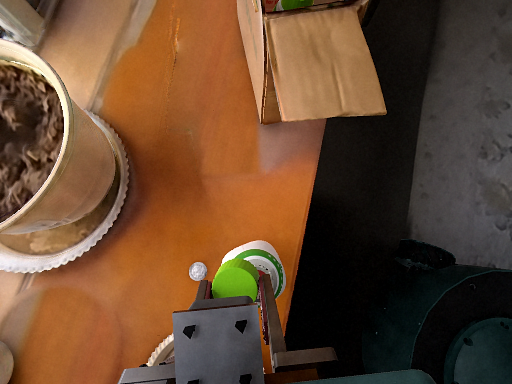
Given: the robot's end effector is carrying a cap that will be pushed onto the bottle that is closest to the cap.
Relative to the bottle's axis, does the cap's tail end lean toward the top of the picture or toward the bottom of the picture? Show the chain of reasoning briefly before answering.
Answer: Leading end at (238, 279)
10 mm back along its center line: (236, 285)
If it were straight, that would be at (237, 282)
The difference has a component of 4.0 px toward the bottom of the picture
At about 1.57 px/mm, that's 4.0 / 1.57 = 2.5 mm
Its tail end leans asin(2.5 / 10) = 14° that way, so its leading end points toward the top of the picture
=> down
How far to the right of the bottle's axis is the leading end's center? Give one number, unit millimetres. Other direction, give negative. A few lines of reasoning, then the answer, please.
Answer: Leading end at (238, 279), bottle at (256, 284)
Gap along the axis ≈ 8.3 mm
Pushed straight on, it lands at (238, 278)
Its miss has a component of 18.2 px to the left
Scale that way ≈ 1.35 px/mm
Offset = 18.2 / 1.35 = 13.5 mm
=> -13.5
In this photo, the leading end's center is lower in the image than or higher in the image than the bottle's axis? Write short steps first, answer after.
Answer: Leading end at (238, 279), bottle at (256, 284)
Gap along the axis ≈ 8.3 mm
Pushed straight on, it lands at (238, 278)
Its miss has a component of 6.0 px toward the top of the picture
Scale that way ≈ 1.42 px/mm
Offset = 6.0 / 1.42 = 4.2 mm
=> higher
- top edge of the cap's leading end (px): (237, 258)
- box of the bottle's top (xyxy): [239, 266, 273, 301]
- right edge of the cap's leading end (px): (260, 280)
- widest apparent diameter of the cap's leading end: 45 px
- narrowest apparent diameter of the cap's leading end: 43 px
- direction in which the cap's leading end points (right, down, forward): [0.06, -0.07, 1.00]
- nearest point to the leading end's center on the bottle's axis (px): (256, 286)
